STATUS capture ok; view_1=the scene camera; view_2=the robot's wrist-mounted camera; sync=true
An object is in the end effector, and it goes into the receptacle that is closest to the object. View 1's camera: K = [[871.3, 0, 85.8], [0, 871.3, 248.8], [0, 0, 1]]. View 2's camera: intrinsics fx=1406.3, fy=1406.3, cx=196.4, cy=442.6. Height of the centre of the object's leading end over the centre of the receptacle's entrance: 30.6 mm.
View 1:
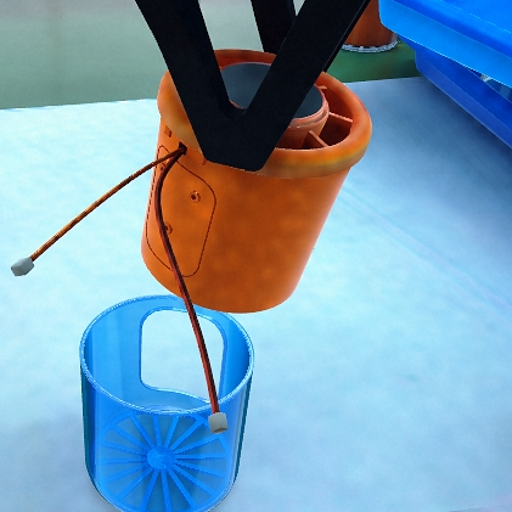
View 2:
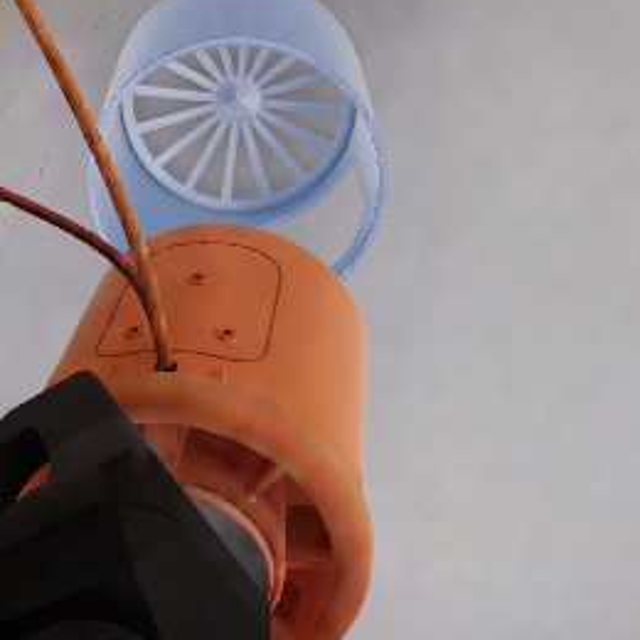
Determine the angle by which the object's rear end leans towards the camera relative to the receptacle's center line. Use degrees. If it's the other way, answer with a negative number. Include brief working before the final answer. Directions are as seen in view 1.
Leading end at (219,257)
30 mm back along its center line: (243,178)
If it were straight, that would be at (226,174)
The difference has a component of 2.2 px nearer to the camera
At about 1.83 px/mm, that's 2.2 / 1.83 = 1.2 mm
Its rear end leans asin(1.2 / 30) = 2° that way, so its leading end points further from the camera
Answer: 2
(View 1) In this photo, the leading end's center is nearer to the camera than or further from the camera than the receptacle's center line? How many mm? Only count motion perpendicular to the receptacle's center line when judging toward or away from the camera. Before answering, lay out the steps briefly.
View 1: leading end at (219,257), receptacle at (166,349)
View 2: leading end at (225,347), receptacle at (236,188)
Let g be the gap along the axis, d the offset away from view 1's camera, and s the offset to the right in view 1
s ≈ 14.7 mm
In view 1 it looks 28.8 mm out along the axis: 0.73 g + 0.68 d - 0.02 s = 28.8
In view 2 it looks -1.4 mm across the axis (right is positive): 0.78 d - 0.62 s = -1.4
Solving: g = 30.6 mm, d = 9.9 mm
Answer: 9.9 mm further
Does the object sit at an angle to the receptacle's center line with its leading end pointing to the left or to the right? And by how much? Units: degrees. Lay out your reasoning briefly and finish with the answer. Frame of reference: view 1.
Leading end at (219,257)
30 mm back along its center line: (243,178)
If it were straight, that would be at (226,174)
The difference has a component of 16.5 px to the right
At about 3.54 px/mm, that's 16.5 / 3.54 = 4.7 mm
Its rear end leans asin(4.7 / 30) = 9° that way, so its leading end points to the left
Answer: 9° left
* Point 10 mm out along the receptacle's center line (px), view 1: (167,326)
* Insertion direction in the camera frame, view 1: [0.02, 0.81, 0.59]
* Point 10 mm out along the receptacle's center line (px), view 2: (236,208)
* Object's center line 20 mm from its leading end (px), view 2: (208,413)
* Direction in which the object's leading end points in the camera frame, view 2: [0.16, -0.59, 0.79]
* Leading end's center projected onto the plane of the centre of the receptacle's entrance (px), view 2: (227,274)
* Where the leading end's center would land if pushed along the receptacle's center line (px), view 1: (213,332)
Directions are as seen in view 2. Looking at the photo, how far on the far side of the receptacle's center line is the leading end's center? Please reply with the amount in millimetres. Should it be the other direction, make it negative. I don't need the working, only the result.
17.7
